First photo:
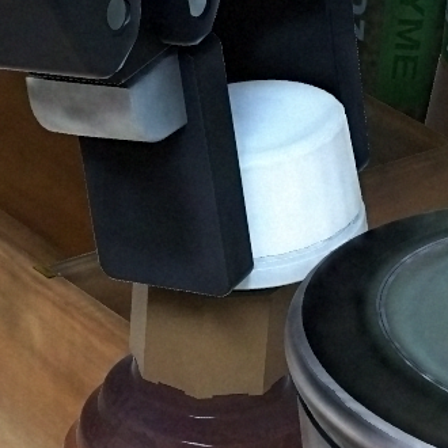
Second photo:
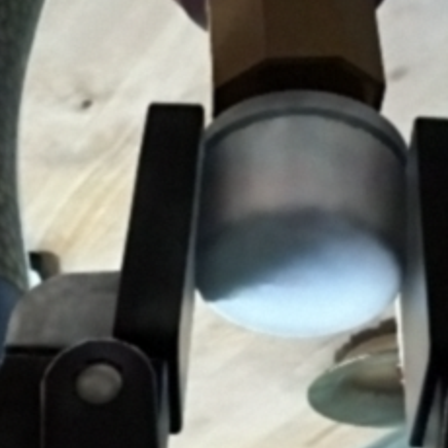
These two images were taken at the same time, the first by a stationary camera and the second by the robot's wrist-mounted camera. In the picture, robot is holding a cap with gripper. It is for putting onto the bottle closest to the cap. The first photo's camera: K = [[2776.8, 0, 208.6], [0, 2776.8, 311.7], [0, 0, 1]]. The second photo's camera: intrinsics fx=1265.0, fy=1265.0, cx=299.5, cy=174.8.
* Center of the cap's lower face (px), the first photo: (263, 239)
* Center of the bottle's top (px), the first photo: (219, 259)
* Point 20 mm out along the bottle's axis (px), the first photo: (228, 133)
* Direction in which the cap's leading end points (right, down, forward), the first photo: [0.13, 0.87, 0.47]
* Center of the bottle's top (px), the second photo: (298, 108)
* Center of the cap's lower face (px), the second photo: (301, 166)
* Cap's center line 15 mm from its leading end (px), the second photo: (299, 253)
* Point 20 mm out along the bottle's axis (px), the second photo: (310, 237)
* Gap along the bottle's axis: 5.1 mm
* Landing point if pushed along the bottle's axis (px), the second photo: (298, 136)
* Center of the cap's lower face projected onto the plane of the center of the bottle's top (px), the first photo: (260, 271)
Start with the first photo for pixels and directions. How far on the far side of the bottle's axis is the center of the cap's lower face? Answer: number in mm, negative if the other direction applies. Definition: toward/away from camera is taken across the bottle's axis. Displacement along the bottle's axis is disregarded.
-2.8
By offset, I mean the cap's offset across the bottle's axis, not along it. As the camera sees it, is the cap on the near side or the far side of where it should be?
the near side
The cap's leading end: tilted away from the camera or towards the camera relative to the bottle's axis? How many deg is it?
Away, 1 degree
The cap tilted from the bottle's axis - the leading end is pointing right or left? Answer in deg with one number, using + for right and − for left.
11
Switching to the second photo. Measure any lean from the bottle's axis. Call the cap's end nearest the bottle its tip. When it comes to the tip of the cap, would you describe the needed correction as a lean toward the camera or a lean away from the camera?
Toward
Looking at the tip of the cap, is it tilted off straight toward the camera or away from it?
Away
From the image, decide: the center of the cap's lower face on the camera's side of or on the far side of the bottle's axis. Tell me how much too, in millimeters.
Far side, 6.7 mm
